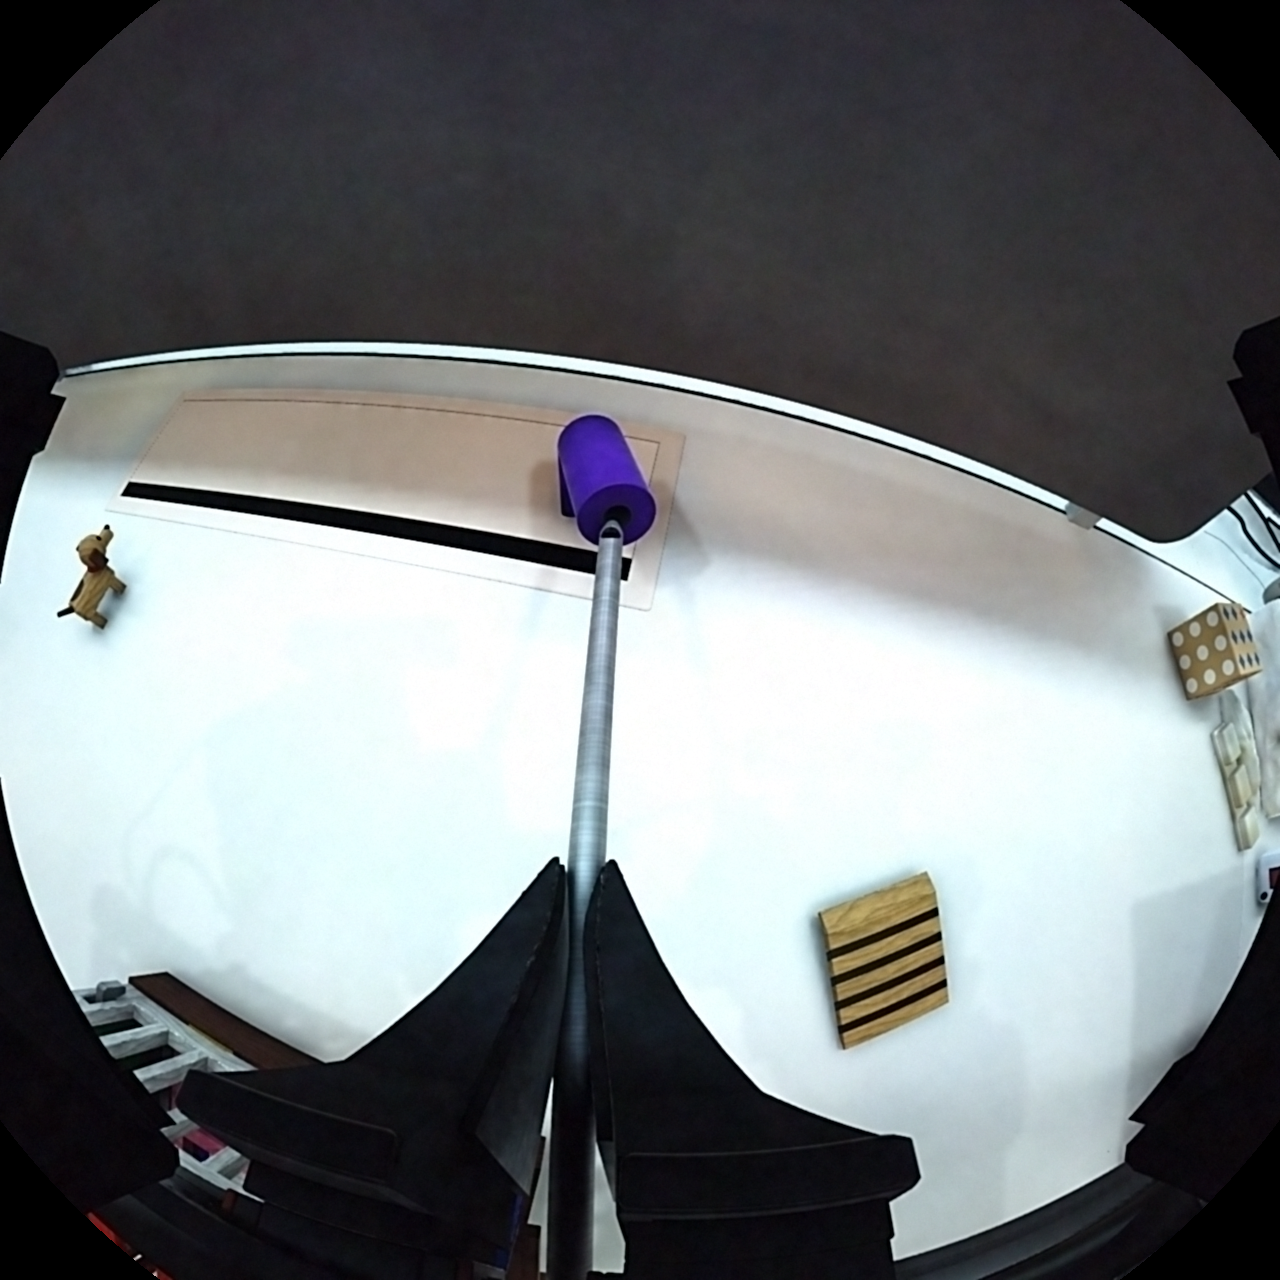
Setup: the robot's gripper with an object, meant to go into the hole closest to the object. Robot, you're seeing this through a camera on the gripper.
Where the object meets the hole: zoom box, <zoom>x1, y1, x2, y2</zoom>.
<zoom>550, 480, 650, 580</zoom>
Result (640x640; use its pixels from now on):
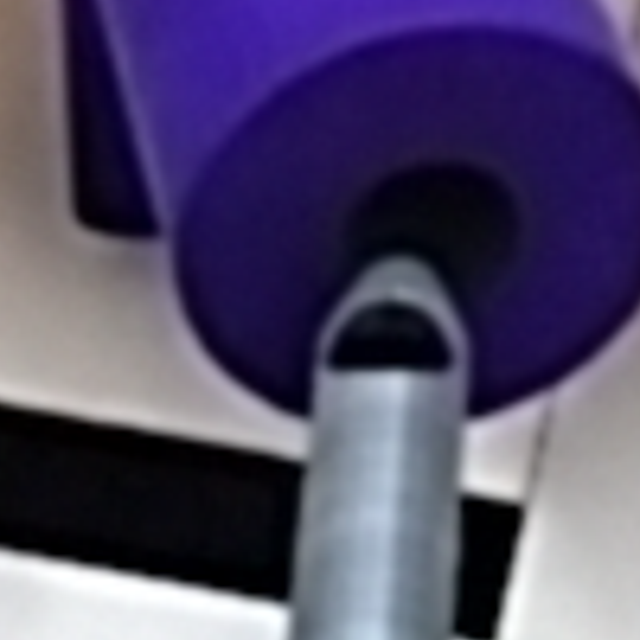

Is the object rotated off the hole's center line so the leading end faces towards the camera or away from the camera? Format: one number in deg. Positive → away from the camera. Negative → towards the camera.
7

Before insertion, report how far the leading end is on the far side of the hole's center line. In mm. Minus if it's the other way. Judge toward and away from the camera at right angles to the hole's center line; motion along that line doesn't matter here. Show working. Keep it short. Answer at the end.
Leading end at x=400, y=288, hole at x=431, y=237
Gap along the axis ≈ 7.7 mm
Pushed straight in, it lands at x=371, y=206
Its miss has a component of 49.1 px towards the camera
Scale that way ≈ 13.88 px/mm
Offset = 49.1 / 13.88 = 3.5 mm
Answer: -3.5

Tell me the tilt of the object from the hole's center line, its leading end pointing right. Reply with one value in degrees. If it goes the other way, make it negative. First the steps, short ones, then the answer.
Leading end at x=400, y=288
20 mm back along its center line: x=380, y=514
If it were straight, that would be at x=482, y=525
The difference has a component of 92.6 px left
At about 19.99 px/mm, that's 92.6 / 19.99 = 4.6 mm
Its rear end leans asin(4.6 / 20) = 13° that way, so its leading end points right
Answer: 13
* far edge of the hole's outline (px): x=455, y=304
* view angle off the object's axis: 35 degrees
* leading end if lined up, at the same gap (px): x=461, y=319
